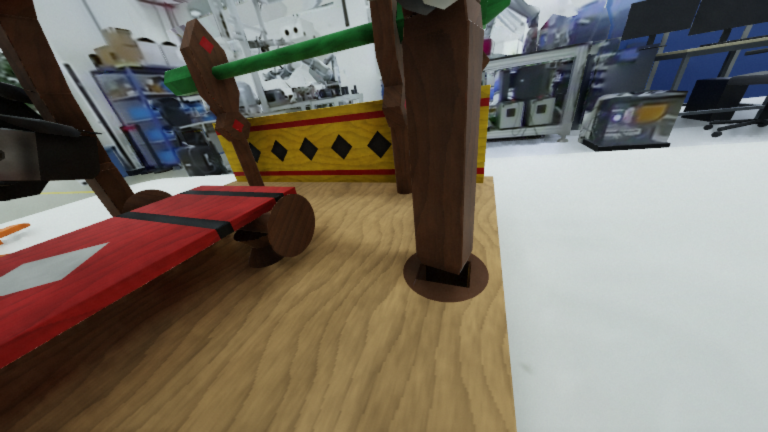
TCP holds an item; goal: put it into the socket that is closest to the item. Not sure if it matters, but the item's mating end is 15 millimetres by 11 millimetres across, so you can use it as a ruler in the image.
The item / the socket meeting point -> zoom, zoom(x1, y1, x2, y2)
zoom(290, 70, 570, 350)
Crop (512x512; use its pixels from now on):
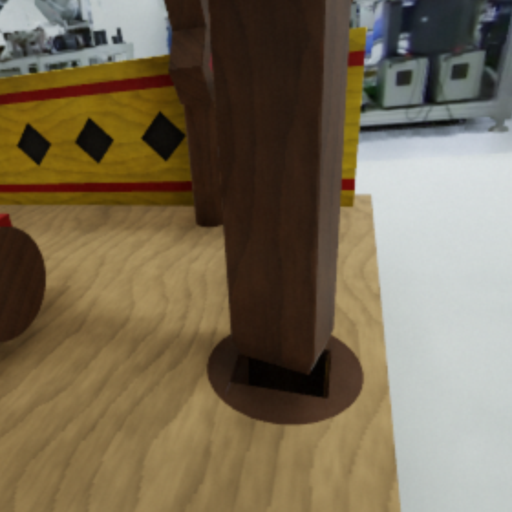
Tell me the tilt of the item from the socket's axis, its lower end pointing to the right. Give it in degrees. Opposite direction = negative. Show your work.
Lower end at [282, 351]
50 mm back along its center line: [279, 45]
If it were straight, that would be at [280, 45]
The difference has a component of 0.4 px to the left
At about 7.93 px/mm, that's 0.4 / 7.93 = 0.1 mm
Its back end leans asin(0.1 / 50) = 0° that way
Final answer: 0
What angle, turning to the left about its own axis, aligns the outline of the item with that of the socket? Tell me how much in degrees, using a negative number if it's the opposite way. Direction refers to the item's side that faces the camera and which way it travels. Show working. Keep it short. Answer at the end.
Across its lower end, its midline runs from [248, 342] to [319, 362]
Matched to the socket, that would run from [245, 346] to [321, 356]
So it's rolled about 14° to the left
Final answer: -14
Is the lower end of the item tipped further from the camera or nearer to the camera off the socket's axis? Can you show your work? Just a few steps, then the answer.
If it were straight, the item would be seen about 51° from end-on
It's seen about 53° from end-on
Its back end leans 53 - 51 = 2° further from the camera, so its lower end points nearer to the camera
Final answer: Nearer
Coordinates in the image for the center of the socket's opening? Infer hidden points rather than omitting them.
[281, 365]
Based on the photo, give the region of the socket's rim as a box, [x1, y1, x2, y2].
[232, 340, 328, 395]
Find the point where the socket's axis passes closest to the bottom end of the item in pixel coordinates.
[281, 351]
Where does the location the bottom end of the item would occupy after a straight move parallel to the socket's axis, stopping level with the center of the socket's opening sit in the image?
[282, 365]
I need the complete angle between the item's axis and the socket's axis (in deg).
2
